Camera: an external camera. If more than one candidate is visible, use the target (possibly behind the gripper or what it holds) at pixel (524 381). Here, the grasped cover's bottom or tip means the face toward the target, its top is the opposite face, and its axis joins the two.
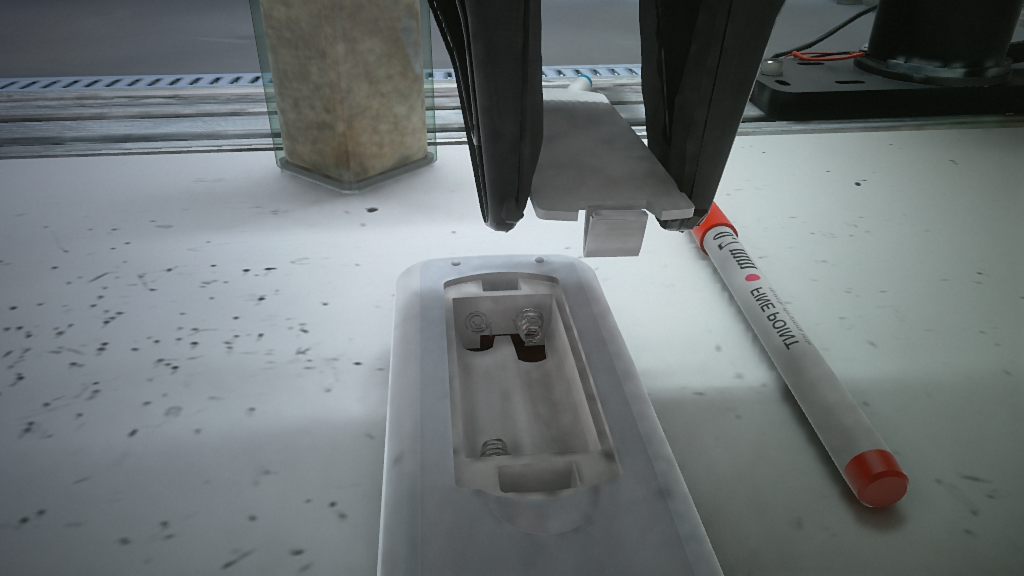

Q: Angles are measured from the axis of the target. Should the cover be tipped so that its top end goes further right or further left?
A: left
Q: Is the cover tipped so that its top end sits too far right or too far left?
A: right
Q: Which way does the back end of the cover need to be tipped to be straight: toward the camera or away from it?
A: The back end needs to be tipped away from the camera.
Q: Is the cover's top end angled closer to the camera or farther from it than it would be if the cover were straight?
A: It's angled closer to the camera.
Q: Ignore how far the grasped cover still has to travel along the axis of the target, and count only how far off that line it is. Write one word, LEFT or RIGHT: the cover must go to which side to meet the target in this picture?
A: LEFT
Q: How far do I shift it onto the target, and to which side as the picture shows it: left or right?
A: 13.5 mm to the left
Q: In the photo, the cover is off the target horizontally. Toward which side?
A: The right side
